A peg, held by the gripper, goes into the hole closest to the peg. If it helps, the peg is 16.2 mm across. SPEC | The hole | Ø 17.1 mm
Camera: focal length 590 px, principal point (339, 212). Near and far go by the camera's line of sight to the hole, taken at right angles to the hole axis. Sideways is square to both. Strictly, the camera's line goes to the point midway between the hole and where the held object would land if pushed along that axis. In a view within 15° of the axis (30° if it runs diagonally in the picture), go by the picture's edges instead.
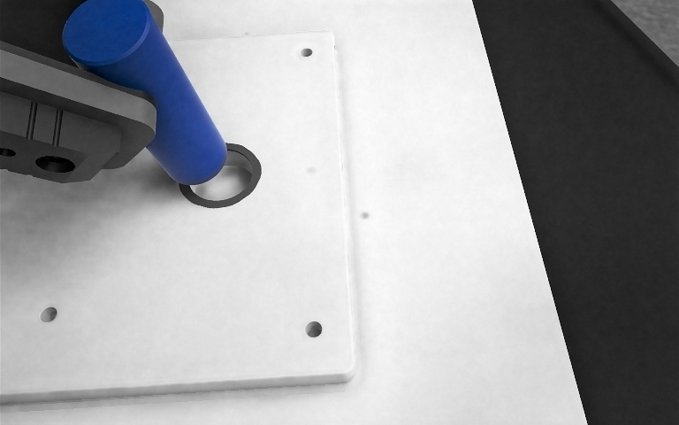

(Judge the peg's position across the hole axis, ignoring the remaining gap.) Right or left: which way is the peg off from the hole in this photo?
It's off to the left.
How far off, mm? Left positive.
4.3 mm
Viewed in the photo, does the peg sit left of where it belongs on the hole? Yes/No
Yes
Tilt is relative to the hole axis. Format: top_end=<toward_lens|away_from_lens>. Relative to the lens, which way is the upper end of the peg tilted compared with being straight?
top_end=toward_lens
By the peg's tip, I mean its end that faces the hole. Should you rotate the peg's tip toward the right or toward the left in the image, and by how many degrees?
Toward the left, 8°
